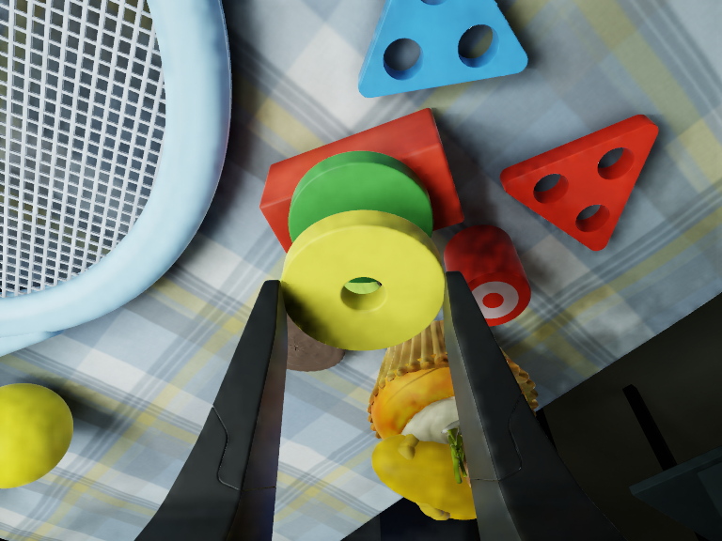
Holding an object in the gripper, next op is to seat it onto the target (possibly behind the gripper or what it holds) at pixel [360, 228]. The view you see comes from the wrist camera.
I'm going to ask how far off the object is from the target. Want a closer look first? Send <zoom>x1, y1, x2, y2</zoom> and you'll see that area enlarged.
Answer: <zoom>220, 100, 480, 360</zoom>
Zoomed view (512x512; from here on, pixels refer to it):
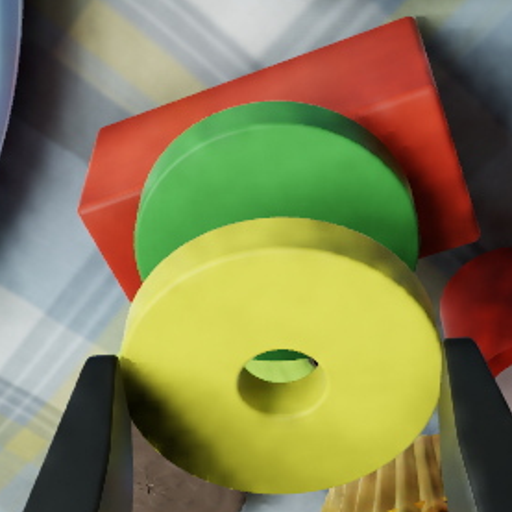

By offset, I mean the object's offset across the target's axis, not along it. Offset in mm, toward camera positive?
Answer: -3.2 mm

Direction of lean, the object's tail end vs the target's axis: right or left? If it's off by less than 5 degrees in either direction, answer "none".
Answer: none

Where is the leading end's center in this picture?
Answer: [281, 348]

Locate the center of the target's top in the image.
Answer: [277, 254]

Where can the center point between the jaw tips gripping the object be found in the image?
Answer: [268, 358]

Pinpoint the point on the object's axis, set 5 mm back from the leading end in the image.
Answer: [281, 371]

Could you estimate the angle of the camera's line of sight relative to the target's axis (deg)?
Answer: 34 degrees

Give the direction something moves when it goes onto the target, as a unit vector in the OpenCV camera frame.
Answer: [-0.01, -0.63, 0.78]

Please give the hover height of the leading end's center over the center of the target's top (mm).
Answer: 19.0 mm

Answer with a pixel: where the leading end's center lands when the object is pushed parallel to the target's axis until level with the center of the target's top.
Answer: [279, 270]

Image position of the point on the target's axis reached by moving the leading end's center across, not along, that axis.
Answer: [278, 331]

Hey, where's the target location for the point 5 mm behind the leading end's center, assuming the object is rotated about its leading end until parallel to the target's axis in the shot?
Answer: [281, 371]
